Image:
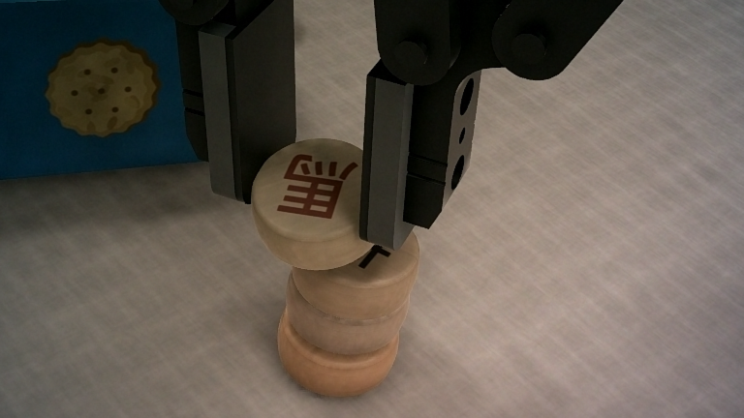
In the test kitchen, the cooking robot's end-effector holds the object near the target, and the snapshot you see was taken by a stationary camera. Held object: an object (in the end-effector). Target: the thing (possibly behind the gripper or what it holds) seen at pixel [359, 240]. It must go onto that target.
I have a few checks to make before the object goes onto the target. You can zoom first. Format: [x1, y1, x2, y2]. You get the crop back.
[140, 70, 470, 400]
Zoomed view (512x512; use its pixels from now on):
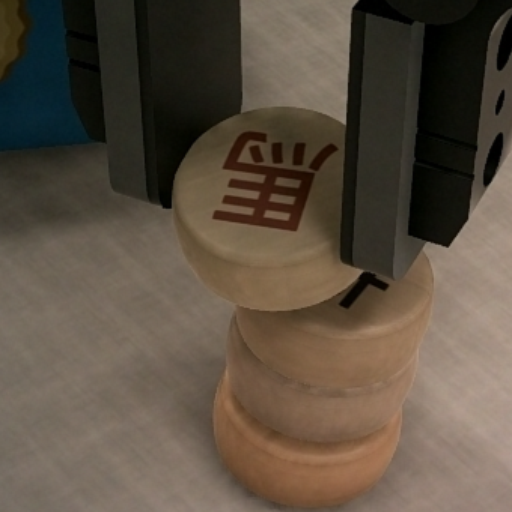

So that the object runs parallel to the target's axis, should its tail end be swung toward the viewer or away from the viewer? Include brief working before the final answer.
Bottom at [282, 233]
10 mm back along its center line: [274, 182]
If it were straight, that would be at [292, 172]
The difference has a component of 10.9 px toward the viewer
At about 5.45 px/mm, that's 10.9 / 5.45 = 2.0 mm
Its tail end leans asin(2.0 / 10) = 12° that way, so its bottom points away from the viewer
Answer: Away

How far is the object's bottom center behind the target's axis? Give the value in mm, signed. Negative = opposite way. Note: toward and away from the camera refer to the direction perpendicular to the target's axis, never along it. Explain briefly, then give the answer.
Bottom at [282, 233], target at [340, 264]
Gap along the axis ≈ 5.4 mm
Pushed straight on, it lands at [277, 264]
Its miss has a component of 11.5 px toward the viewer
Scale that way ≈ 5.44 px/mm
Offset = 11.5 / 5.44 = 2.1 mm
Answer: -2.1

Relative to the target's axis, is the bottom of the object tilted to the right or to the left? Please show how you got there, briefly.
Bottom at [282, 233]
10 mm back along its center line: [274, 182]
If it were straight, that would be at [292, 172]
The difference has a component of 16.1 px to the left
At about 8.43 px/mm, that's 16.1 / 8.43 = 1.9 mm
Its tail end leans asin(1.9 / 10) = 11° that way, so its bottom points to the right
Answer: Right

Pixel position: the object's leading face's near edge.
[270, 315]

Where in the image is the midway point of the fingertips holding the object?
[289, 151]

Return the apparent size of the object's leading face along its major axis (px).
200 px

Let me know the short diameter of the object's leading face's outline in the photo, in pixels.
156 px

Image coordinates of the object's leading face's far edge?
[293, 156]

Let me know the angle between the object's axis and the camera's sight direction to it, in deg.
38 degrees

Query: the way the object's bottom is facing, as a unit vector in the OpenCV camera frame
[0.06, 0.61, 0.79]

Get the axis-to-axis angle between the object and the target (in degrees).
16 degrees
